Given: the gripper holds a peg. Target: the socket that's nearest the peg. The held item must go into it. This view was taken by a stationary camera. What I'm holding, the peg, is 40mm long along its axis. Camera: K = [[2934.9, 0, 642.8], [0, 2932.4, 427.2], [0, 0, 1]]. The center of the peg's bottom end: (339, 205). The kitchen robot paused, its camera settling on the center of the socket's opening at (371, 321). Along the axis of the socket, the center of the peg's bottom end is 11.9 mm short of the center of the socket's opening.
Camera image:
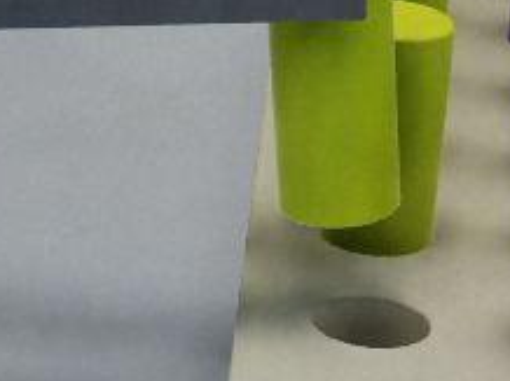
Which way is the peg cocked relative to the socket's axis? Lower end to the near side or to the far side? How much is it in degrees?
Far side, 1°
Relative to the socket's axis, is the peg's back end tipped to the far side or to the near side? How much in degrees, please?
Near side, 1°
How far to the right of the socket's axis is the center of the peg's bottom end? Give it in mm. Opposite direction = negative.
-5
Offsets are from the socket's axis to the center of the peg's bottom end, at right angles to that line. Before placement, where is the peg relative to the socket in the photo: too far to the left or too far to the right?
It's too far to the left.
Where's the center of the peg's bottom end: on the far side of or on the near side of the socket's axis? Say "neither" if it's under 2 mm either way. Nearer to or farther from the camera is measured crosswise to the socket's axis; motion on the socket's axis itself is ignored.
Far side
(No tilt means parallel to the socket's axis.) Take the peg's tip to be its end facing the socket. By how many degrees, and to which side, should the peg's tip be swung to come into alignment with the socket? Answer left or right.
7 degrees, left
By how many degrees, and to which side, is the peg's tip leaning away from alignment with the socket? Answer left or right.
7 degrees, right
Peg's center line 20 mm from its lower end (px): (331, 45)
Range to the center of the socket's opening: 35.0 cm
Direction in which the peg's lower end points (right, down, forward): [0.00, 0.89, 0.46]
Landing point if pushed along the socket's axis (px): (331, 296)
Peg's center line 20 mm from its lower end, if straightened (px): (354, 46)
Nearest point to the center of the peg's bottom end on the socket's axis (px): (380, 229)
